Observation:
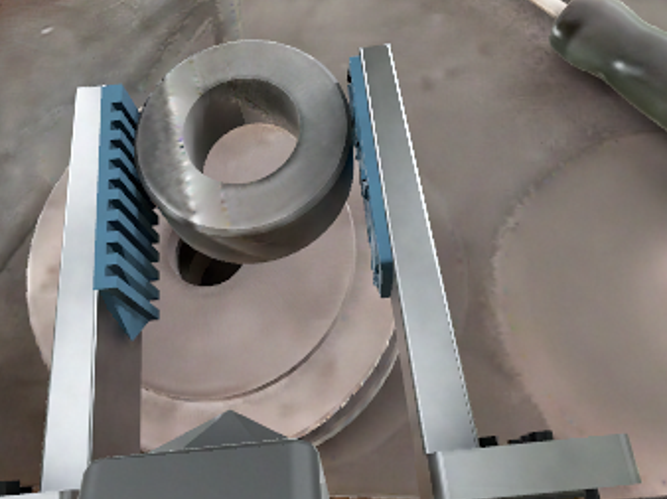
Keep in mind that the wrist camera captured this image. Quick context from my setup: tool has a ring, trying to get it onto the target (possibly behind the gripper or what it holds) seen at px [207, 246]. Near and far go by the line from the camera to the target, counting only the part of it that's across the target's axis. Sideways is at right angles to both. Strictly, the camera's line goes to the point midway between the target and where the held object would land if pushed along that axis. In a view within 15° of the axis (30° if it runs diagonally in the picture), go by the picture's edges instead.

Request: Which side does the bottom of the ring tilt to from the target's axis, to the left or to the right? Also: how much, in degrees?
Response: left, 1°
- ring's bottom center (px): x=255, y=169
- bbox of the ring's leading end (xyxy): [158, 85, 354, 265]
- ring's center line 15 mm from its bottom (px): x=242, y=136
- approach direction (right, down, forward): [0.13, 0.42, 0.90]
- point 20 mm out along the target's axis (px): x=187, y=220
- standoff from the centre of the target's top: 42 mm
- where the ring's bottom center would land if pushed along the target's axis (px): x=282, y=235
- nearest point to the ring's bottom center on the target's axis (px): x=161, y=184
